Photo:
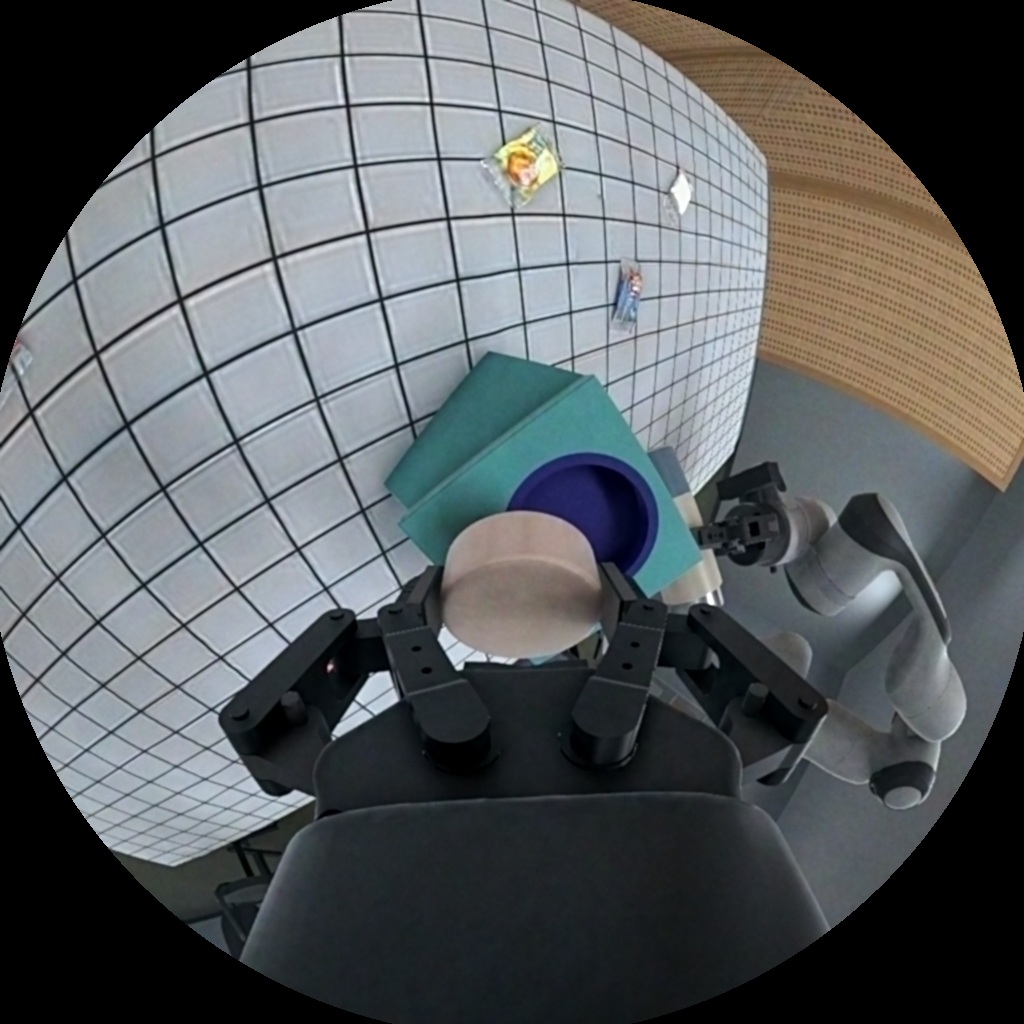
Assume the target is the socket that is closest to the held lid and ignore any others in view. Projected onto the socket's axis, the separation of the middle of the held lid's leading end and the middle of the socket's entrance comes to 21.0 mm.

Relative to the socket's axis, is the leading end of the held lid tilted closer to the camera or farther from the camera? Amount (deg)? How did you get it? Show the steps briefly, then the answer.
If it were straight, the held lid would be seen about 30° from end-on
It's seen about 46° from end-on
Its tail end leans 46 - 30 = 16° farther from the camera, so its leading end points closer to the camera
So: Closer, 16°
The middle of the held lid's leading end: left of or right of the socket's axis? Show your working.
Leading end at (520, 570), socket at (583, 532)
Gap along the axis ≈ 21.0 mm
Pushed straight in, it lands at (519, 548)
Its miss has a component of 66.8 px left
Scale that way ≈ 2.08 px/mm
Offset = 66.8 / 2.08 = 32.1 mm
So: Left
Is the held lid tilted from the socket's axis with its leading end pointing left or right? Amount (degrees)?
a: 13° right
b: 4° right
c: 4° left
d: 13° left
b
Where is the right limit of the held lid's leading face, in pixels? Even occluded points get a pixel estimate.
(593, 555)
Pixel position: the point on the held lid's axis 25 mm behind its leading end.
(522, 616)
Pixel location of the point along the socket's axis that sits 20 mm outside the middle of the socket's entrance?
(592, 551)
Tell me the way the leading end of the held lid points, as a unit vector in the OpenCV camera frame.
[-0.01, -0.59, 0.80]
